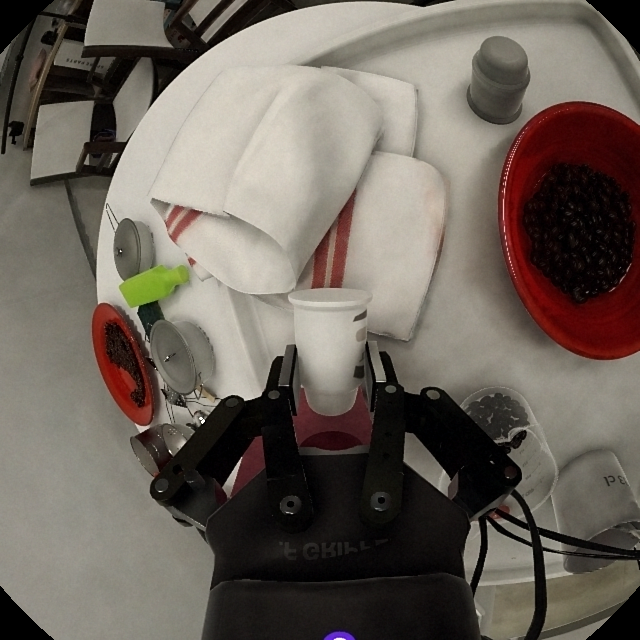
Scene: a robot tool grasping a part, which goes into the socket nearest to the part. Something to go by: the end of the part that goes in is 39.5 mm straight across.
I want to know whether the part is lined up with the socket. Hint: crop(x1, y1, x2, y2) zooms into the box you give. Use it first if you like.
crop(210, 250, 520, 560)
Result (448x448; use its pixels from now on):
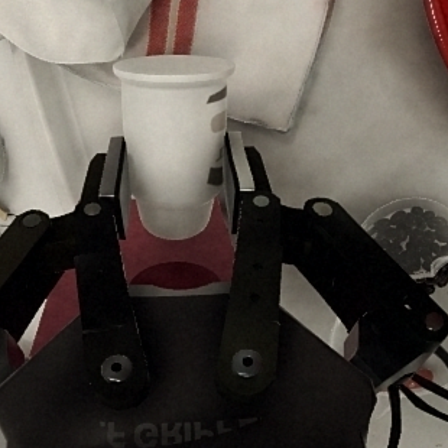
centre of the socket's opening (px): (175, 289)
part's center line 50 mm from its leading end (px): (174, 116)
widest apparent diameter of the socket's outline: 96 px
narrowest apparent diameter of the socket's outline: 61 px
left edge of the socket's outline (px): (127, 290)
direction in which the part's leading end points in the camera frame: [0.02, 0.97, 0.25]
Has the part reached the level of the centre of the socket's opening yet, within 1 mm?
no
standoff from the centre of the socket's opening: 26.6 mm
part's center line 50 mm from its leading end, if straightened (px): (171, 116)
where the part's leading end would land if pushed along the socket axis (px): (176, 275)
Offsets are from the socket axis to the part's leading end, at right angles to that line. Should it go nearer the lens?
Yes
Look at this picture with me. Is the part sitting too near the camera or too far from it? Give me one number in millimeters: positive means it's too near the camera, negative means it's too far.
-10.5 mm
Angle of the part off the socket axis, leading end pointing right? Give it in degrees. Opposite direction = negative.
-1.5
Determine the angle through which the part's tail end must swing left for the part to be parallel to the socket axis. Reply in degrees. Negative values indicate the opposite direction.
1.5
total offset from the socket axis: 10.6 mm
